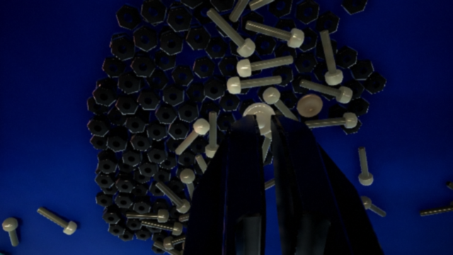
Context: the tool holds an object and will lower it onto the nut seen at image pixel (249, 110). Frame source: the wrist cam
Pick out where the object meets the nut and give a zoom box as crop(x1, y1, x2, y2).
crop(210, 60, 320, 170)
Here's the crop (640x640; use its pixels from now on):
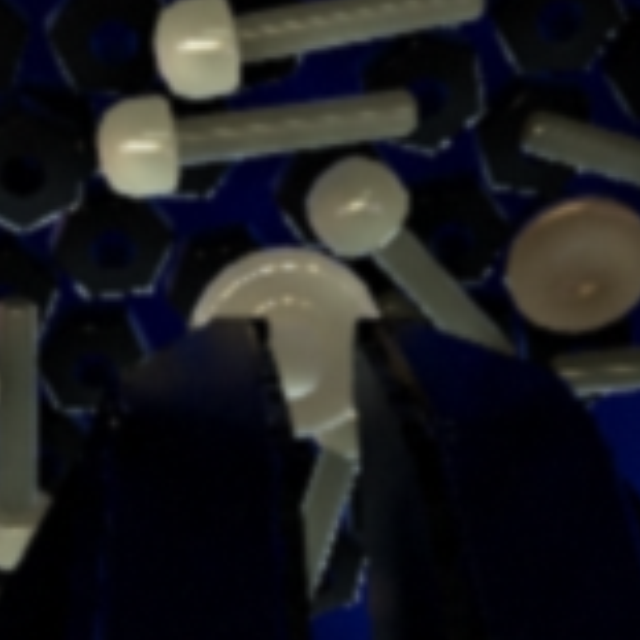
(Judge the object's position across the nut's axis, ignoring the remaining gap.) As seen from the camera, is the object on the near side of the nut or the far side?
near
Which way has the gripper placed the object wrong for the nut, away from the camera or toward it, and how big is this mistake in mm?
Toward the camera, 4.6 mm.
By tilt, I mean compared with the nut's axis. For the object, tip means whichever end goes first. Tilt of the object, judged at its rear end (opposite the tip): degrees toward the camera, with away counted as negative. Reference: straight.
13°
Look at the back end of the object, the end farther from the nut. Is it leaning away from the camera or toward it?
Toward it
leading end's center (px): (284, 339)
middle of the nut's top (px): (228, 294)
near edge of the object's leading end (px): (264, 249)
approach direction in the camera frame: [-0.04, -0.53, 0.85]
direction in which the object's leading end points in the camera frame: [0.02, -0.34, 0.94]
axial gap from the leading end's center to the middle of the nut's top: 15.1 mm
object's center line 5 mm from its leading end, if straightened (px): (295, 383)
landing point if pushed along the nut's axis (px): (256, 227)
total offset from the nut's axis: 5.4 mm
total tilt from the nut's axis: 13°
